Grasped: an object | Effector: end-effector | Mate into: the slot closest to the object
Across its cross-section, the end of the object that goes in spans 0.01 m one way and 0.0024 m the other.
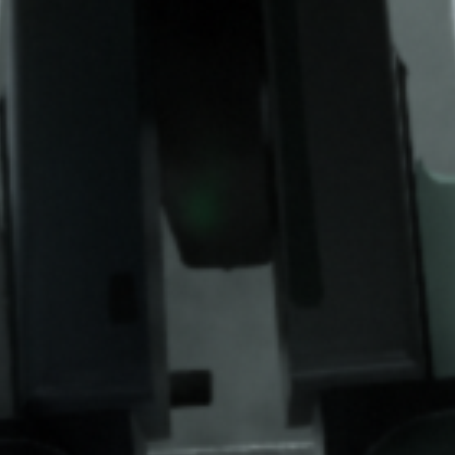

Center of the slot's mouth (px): (150, 391)
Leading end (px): (228, 260)
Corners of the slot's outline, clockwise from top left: (90, 376), (212, 369), (212, 406), (88, 413)
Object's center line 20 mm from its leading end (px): (216, 171)
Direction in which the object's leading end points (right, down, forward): [0.02, 0.51, 0.86]
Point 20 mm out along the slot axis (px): (127, 269)

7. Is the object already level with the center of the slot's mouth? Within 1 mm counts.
No
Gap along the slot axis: 19.6 mm
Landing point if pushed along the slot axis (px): (242, 380)
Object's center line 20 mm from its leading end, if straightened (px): (210, 112)

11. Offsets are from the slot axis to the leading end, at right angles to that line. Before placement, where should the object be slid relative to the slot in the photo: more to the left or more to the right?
It should be slid more to the left.

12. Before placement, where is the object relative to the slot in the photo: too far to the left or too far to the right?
It's too far to the right.

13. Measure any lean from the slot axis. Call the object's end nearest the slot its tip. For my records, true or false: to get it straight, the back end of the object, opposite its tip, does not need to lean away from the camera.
False
